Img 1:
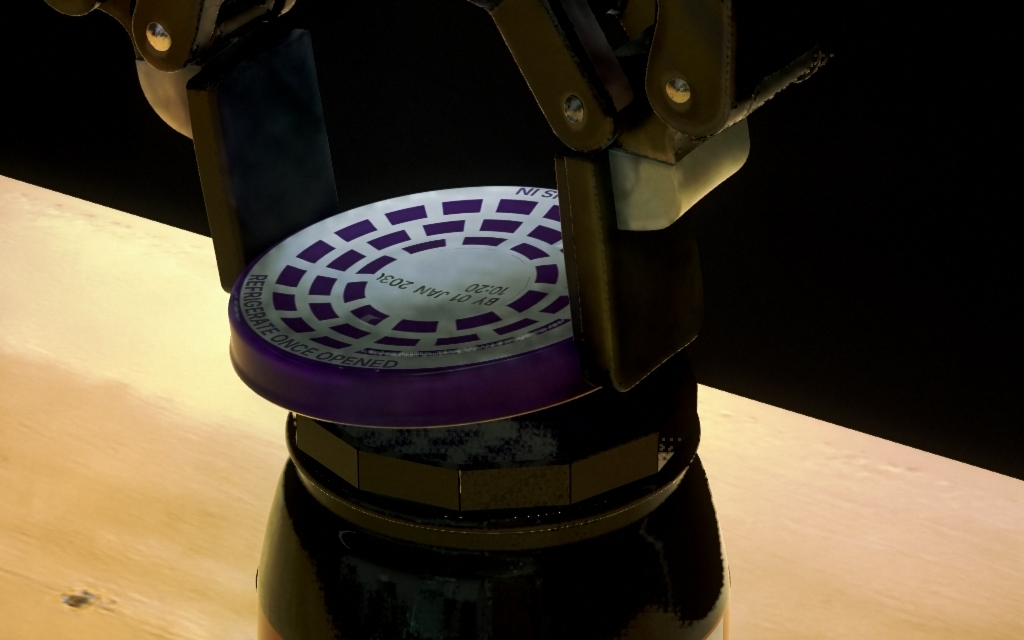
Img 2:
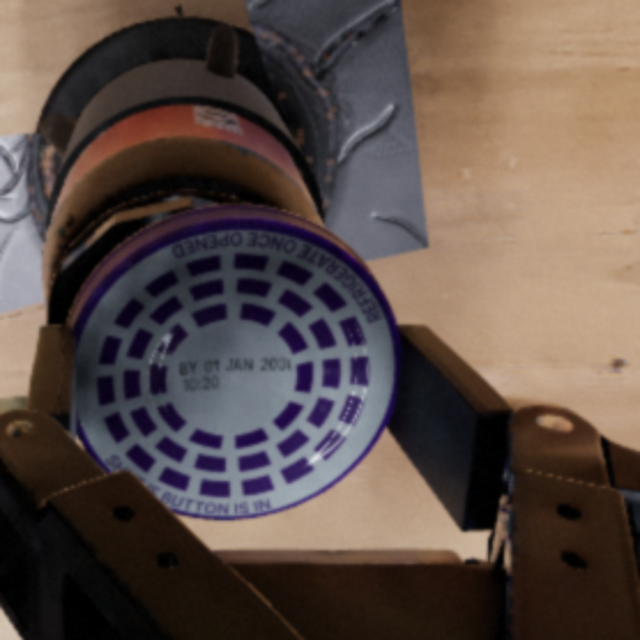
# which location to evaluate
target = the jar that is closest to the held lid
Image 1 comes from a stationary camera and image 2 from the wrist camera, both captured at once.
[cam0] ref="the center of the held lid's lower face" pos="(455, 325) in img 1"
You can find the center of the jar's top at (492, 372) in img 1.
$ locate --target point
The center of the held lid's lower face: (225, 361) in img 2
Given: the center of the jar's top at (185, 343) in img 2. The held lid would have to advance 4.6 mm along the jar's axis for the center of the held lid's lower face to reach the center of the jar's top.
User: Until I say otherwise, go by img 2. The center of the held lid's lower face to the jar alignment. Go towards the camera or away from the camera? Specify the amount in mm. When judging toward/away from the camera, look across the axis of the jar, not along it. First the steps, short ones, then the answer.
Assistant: Img 2: leading end at (225, 361), jar at (185, 343)
Img 1: leading end at (455, 325), jar at (492, 372)
Let g be the gap along the axis, d the offset away from img 2's camera, and s the offset to the right in img 2
s ≈ 7.7 mm
In img 2 it looks 3.9 mm out along the axis: 0.48 g + 0.88 d - 0.04 s = 3.9
In img 1 it looks 6.9 mm out along the axis: 0.89 g + 0.39 d + 0.24 s = 6.9
Solving: g = 4.7 mm, d = 2.2 mm
Answer: 2.2 mm towards
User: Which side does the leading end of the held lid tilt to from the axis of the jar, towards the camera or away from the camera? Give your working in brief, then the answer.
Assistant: If it were straight, the held lid would be seen about 30° from end-on
It's seen about 29° from end-on
Its tail end leans 30 - 29 = 1° towards the camera, so its leading end points away from the camera
Answer: away
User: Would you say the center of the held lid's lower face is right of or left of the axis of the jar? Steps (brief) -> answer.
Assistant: Leading end at (225, 361), jar at (185, 343)
Gap along the axis ≈ 4.6 mm
Pushed straight on, it lands at (223, 350)
Its miss has a component of 37.3 px right
Scale that way ≈ 4.82 px/mm
Offset = 37.3 / 4.82 = 7.7 mm
Answer: right
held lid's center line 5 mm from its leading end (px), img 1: (451, 295)
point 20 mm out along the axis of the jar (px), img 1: (491, 249)
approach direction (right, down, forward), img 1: [0.01, 0.89, 0.45]
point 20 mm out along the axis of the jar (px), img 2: (188, 394)
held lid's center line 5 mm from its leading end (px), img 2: (229, 373)
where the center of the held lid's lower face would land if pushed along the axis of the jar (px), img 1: (456, 353)
